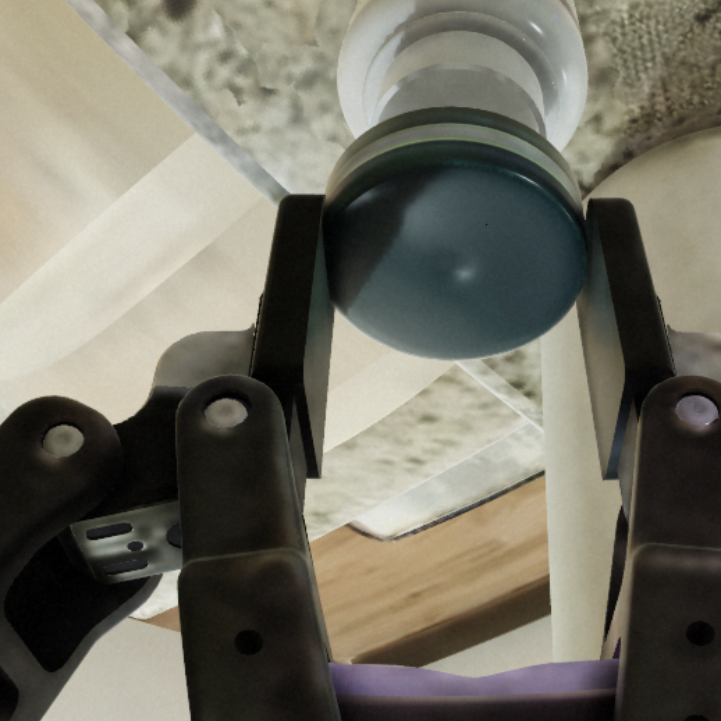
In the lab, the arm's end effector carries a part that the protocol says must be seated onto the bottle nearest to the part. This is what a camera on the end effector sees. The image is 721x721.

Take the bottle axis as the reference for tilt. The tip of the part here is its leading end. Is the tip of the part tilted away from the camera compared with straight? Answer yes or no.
no

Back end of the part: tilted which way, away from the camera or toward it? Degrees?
Away from the camera, 4.1°
